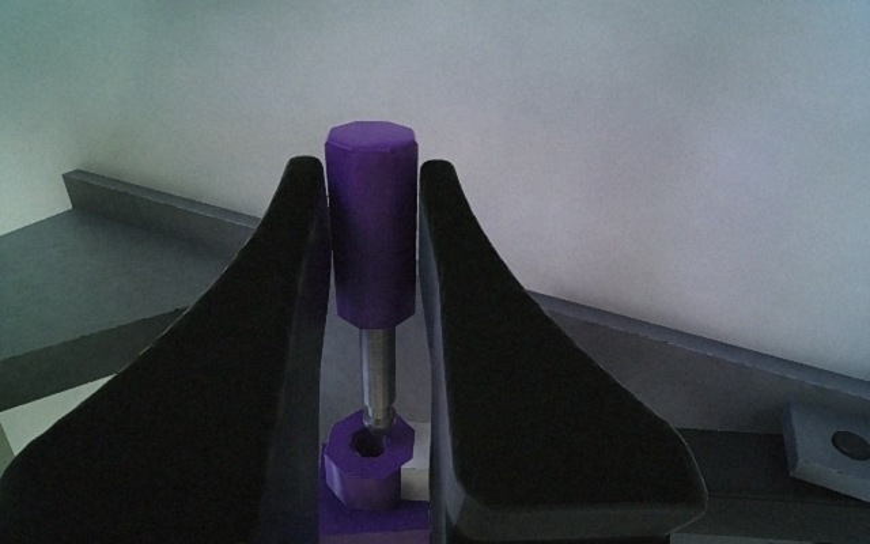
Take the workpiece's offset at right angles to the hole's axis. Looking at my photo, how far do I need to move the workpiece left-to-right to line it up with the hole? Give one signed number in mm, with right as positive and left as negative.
-2 mm

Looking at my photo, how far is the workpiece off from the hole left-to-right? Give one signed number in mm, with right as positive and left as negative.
+2 mm

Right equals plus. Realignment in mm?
-2 mm

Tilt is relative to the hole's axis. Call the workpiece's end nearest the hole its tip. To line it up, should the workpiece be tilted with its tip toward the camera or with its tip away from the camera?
Tilt it 2° with its tip toward the camera.
